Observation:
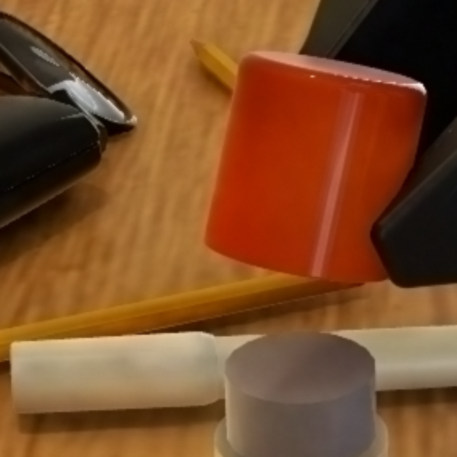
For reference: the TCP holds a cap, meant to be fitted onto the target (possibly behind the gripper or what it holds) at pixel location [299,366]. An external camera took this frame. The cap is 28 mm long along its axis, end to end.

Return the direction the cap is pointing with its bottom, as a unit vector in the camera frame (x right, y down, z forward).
[-0.17, 0.97, 0.17]
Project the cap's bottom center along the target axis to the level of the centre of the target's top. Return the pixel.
(299, 365)
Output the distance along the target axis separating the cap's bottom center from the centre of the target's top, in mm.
17
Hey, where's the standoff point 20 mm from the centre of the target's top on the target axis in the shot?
(296, 240)
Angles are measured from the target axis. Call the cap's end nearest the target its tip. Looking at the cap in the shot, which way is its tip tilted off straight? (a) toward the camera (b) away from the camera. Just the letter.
a
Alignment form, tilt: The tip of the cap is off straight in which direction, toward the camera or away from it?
The tip is off straight by 16° toward the camera.
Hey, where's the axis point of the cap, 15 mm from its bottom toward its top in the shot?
(316, 155)
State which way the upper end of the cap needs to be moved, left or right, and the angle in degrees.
Left, 12 degrees
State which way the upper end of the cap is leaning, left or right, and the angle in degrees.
Right, 12 degrees
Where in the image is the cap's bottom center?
(296, 259)
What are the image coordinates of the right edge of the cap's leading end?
(390, 276)
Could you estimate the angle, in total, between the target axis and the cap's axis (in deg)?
20
